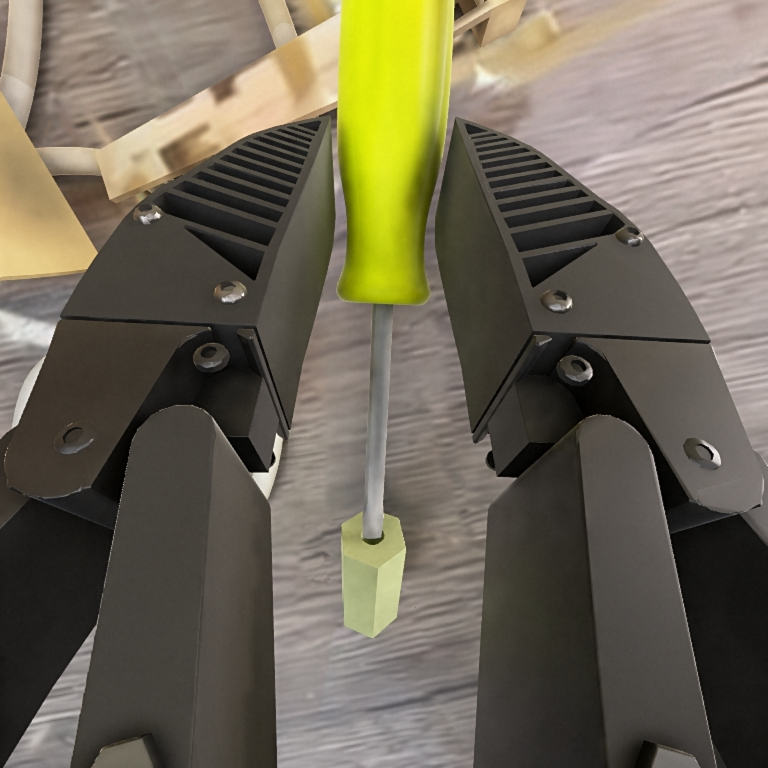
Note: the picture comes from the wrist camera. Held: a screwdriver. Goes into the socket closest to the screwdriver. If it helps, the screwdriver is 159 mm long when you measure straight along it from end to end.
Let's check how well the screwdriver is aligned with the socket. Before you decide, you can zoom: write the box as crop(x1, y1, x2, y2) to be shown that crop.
crop(310, 460, 420, 570)
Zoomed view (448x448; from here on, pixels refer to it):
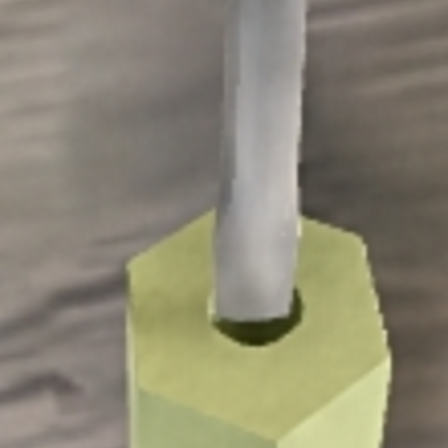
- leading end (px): (252, 316)
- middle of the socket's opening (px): (255, 308)
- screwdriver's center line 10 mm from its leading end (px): (258, 197)
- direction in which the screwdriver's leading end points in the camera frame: [-0.05, 0.97, 0.22]
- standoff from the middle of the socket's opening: 1.2 mm
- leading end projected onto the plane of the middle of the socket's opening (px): (251, 326)
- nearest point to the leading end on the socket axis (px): (256, 298)
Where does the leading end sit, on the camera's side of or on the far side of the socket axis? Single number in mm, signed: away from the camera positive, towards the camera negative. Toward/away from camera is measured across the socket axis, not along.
-1.6
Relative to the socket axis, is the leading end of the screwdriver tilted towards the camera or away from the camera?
towards
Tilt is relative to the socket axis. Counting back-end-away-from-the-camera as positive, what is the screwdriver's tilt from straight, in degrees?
19 degrees
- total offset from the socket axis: 1.6 mm
